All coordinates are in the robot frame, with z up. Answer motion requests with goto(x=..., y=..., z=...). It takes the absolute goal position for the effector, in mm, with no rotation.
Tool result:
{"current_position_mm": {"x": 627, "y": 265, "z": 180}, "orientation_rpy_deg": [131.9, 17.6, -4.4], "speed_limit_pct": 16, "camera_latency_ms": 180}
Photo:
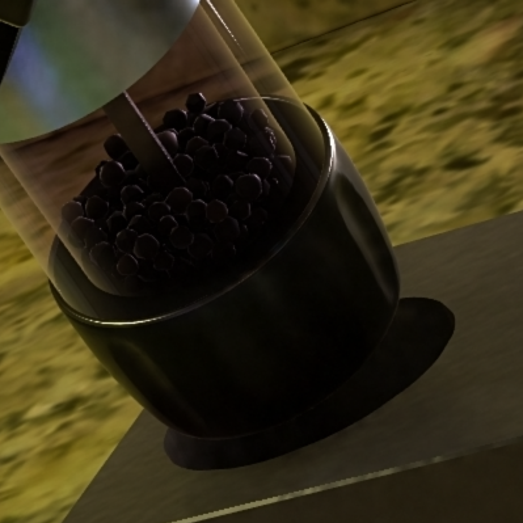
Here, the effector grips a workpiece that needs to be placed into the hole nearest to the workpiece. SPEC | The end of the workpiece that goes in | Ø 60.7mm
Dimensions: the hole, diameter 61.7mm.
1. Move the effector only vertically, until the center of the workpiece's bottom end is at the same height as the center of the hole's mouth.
goto(x=627, y=265, z=168)
